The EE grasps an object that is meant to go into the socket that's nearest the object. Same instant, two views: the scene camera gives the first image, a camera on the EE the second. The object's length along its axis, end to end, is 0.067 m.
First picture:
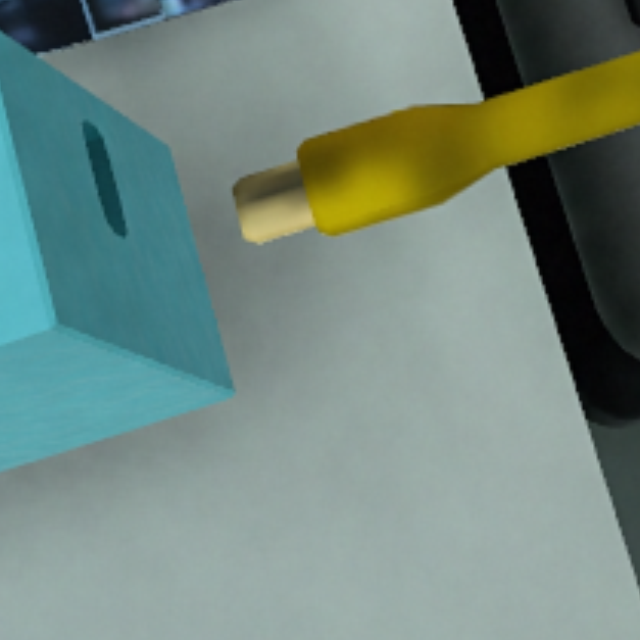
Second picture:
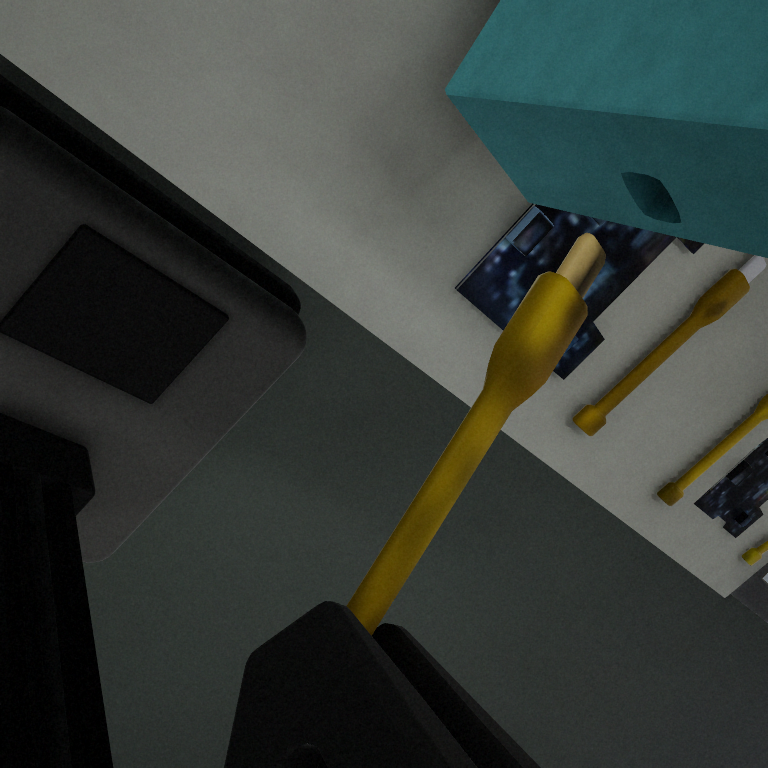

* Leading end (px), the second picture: [595, 244]

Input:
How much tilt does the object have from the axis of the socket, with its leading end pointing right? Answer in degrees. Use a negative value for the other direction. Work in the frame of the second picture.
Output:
1

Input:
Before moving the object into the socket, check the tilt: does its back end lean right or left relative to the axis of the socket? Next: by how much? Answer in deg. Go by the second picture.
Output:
1° left

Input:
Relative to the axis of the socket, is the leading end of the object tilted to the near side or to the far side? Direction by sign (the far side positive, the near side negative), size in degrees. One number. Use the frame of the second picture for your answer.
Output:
1
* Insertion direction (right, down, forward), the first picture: [-0.92, 0.32, 0.21]
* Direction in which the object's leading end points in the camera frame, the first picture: [-0.93, 0.30, 0.22]
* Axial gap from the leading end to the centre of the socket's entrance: 12.3 mm
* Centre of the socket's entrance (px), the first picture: [104, 178]
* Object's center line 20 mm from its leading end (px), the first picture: [443, 149]
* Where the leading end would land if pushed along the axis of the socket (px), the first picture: [118, 254]
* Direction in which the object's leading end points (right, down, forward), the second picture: [0.54, -0.84, 0.06]
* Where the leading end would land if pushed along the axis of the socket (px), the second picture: [644, 164]

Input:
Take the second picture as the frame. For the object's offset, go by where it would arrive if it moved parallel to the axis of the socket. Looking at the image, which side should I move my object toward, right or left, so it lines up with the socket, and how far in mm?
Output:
Right, 3.2 mm

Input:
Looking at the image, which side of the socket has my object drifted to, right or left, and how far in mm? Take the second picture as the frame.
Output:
Left, 3.2 mm
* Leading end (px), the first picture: [239, 213]
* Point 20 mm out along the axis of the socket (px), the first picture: [297, 111]
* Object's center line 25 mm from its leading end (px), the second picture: [493, 406]
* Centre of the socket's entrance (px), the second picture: [651, 198]

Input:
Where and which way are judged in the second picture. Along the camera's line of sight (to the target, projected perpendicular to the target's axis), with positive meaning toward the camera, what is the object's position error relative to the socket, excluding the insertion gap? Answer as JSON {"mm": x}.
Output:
{"mm": 7.7}

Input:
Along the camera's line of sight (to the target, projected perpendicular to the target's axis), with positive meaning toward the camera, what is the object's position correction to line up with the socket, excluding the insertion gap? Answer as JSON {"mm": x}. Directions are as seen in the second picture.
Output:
{"mm": -7.7}

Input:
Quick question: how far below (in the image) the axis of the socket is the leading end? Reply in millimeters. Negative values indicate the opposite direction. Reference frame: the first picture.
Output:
7.3

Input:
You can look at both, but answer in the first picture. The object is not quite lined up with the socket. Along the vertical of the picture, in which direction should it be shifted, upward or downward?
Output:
Upward
